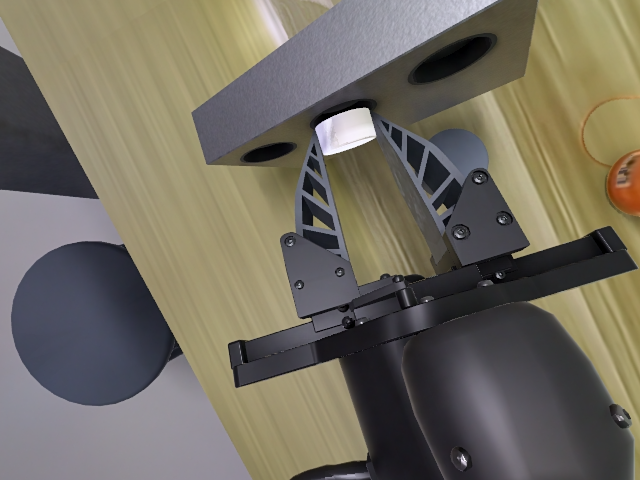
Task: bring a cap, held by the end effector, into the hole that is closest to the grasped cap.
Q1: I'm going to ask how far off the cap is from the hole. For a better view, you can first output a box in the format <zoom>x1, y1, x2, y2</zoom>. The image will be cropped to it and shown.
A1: <zoom>270, 40, 390, 160</zoom>
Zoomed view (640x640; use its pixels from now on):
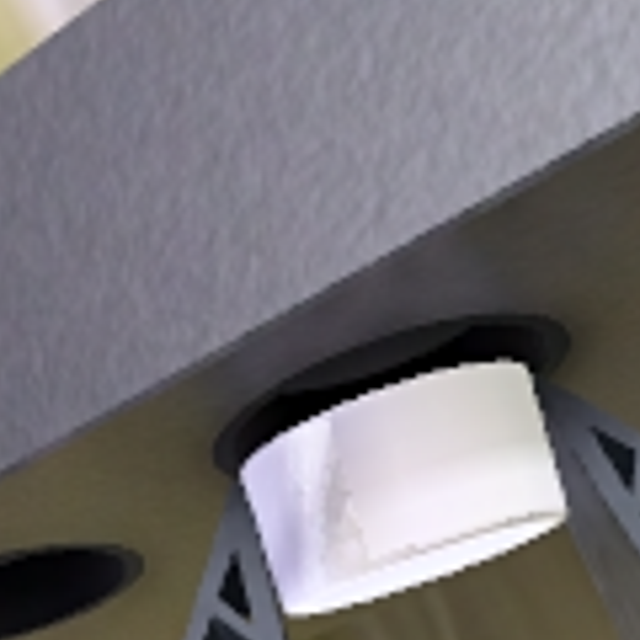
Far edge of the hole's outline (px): (401, 452)

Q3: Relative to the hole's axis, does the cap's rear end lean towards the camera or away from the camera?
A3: Away

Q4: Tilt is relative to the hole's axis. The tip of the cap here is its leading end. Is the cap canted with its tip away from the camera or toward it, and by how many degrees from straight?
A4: Tip toward the camera, 7°
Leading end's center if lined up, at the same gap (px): (394, 425)
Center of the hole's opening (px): (389, 405)
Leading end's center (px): (380, 418)

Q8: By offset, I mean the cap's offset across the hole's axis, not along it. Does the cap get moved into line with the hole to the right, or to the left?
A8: right
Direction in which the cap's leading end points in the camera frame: [-0.31, -0.94, -0.16]
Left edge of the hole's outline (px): (233, 459)

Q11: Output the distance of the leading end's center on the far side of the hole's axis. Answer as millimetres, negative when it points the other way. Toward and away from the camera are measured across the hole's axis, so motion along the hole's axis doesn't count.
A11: -3.2

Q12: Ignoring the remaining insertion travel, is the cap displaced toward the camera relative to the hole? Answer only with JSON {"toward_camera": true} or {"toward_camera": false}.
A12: {"toward_camera": true}

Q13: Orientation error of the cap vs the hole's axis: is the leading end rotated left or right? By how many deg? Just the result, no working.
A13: Left, 1°
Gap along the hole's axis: 1.9 mm
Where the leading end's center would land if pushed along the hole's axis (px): (375, 398)
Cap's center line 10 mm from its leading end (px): (412, 525)
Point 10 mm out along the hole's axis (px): (418, 509)
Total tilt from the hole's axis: 7°
